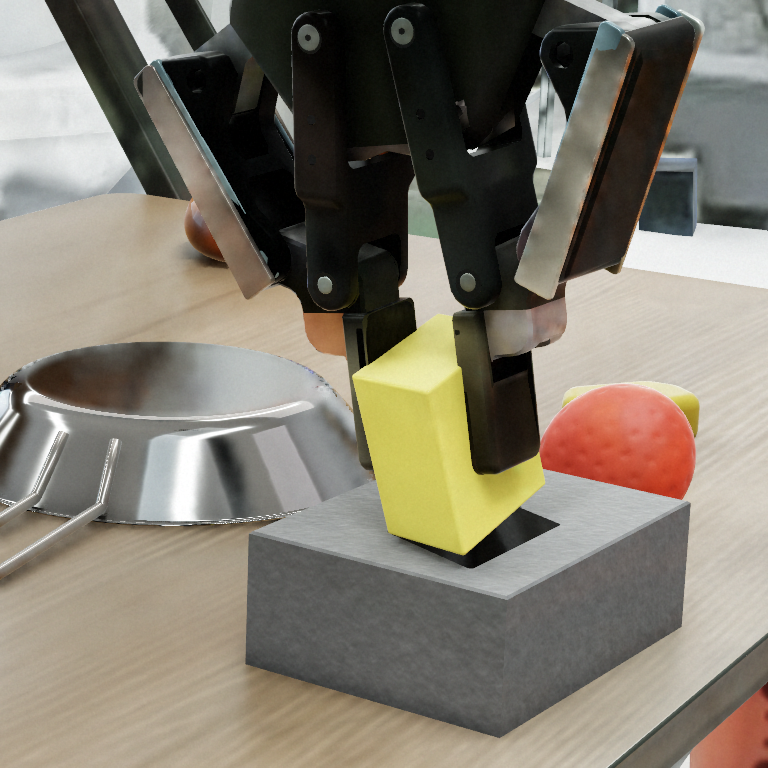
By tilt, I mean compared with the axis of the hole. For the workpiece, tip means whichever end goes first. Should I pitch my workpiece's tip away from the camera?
No.

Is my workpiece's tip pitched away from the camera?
Yes.

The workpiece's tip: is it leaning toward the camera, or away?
away

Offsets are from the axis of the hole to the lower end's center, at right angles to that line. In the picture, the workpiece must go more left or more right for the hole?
More right

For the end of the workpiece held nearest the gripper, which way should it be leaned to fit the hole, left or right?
right

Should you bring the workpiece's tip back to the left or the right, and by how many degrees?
The left, 14°

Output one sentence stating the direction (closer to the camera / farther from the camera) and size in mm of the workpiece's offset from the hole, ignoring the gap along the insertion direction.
The workpiece is 5 mm closer to the camera.

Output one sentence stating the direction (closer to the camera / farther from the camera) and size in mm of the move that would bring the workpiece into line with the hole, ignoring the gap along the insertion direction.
Move it 5 mm farther from the camera.

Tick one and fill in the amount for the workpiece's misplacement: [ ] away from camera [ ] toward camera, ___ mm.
Toward camera, 5 mm
